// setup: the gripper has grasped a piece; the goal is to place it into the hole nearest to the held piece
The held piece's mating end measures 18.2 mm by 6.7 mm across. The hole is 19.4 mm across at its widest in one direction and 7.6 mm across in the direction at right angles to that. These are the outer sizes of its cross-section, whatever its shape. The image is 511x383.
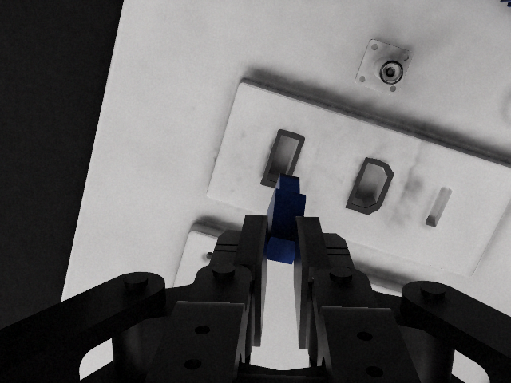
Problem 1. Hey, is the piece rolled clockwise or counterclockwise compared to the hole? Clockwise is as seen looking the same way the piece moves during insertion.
counterclockwise
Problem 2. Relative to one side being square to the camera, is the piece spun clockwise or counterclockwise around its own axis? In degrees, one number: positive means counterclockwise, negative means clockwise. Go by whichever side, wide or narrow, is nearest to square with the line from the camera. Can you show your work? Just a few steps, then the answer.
Across its leading end, its midline runs from [272, 193] to [292, 198]
Square to the camera, that would run from [272, 195] to [292, 196]
So it's rolled about 14° clockwise
Final answer: -14
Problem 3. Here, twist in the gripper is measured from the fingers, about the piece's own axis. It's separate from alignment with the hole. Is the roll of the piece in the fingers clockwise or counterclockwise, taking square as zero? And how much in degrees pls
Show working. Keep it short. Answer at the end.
Across its leading end, its midline runs from [272, 193] to [292, 198]
Square in the fingers, that would run from [272, 195] to [292, 196]
So it's rolled about 14° clockwise
Final answer: clockwise, 14°
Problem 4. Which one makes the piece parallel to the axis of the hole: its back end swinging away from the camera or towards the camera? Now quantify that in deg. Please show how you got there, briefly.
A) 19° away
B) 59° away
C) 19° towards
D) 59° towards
If it were straight, the piece would be seen about 20° from end-on
It's seen about 39° from end-on
Its back end leans 39 - 20 = 19° away from the camera, so its leading end points towards the camera
Final answer: C
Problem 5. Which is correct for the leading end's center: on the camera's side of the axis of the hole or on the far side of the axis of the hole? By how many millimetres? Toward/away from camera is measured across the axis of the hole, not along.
far side, 3.0 mm
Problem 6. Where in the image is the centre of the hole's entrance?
[282, 160]
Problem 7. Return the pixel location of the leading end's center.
[282, 195]
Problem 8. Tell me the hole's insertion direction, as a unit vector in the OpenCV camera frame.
[0.05, -0.33, 0.94]
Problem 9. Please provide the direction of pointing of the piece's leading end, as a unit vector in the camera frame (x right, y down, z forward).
[0.05, -0.63, 0.78]
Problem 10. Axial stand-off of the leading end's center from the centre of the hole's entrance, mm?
32.9 mm
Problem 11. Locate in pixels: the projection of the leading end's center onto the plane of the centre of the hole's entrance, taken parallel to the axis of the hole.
[282, 167]
